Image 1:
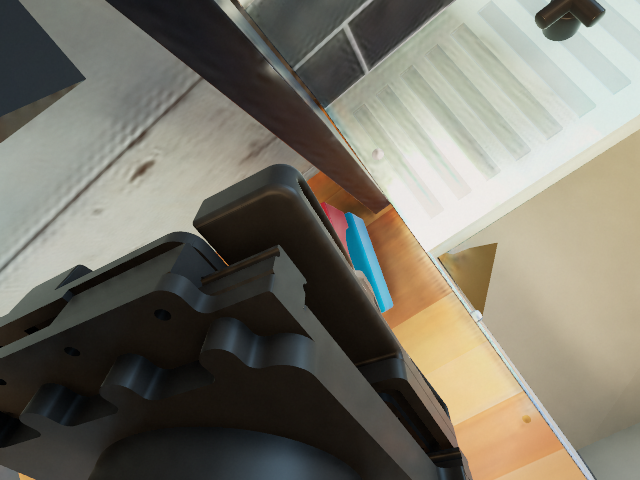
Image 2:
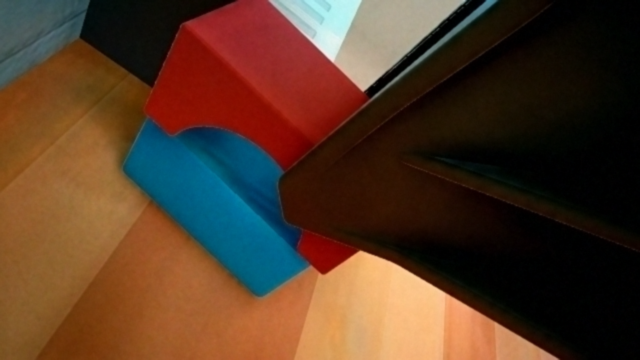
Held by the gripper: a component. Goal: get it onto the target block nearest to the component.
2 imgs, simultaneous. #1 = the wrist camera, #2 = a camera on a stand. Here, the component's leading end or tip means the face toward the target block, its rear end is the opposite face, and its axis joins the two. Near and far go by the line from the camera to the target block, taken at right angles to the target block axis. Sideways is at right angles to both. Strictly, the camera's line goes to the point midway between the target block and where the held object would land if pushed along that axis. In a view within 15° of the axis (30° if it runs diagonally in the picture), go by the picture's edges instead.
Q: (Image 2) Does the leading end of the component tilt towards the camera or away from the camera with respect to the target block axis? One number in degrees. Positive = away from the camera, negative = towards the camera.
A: 1
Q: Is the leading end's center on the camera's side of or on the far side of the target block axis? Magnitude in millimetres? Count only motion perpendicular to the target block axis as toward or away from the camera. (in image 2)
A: 2.8 mm to the camera's side
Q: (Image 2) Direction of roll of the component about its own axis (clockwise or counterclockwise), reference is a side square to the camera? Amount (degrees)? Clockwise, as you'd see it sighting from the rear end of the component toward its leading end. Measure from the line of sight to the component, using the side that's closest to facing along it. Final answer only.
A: 3° clockwise
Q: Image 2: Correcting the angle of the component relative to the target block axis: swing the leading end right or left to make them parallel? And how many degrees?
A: 1° left
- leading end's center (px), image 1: (336,273)
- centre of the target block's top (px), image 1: (342,269)
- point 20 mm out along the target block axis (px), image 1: (329,268)
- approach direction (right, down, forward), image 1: [0.36, 0.09, 0.93]
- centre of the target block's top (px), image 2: (262,161)
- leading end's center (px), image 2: (264,165)
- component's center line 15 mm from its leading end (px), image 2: (292,133)
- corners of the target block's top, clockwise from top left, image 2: (149,110), (219,71), (353,202), (312,265)
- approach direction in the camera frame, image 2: [-0.56, 0.50, 0.65]
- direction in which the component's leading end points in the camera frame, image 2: [-0.55, 0.51, 0.67]
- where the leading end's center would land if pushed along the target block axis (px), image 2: (260,169)
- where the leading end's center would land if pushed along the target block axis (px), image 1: (338,273)
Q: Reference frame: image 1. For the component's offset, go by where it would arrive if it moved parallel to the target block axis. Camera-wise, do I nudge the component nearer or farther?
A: nearer
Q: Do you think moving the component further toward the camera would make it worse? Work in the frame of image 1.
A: No
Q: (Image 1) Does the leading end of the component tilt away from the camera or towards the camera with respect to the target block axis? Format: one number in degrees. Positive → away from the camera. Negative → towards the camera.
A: -1
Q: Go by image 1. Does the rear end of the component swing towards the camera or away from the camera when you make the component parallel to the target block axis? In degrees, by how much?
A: 1° towards
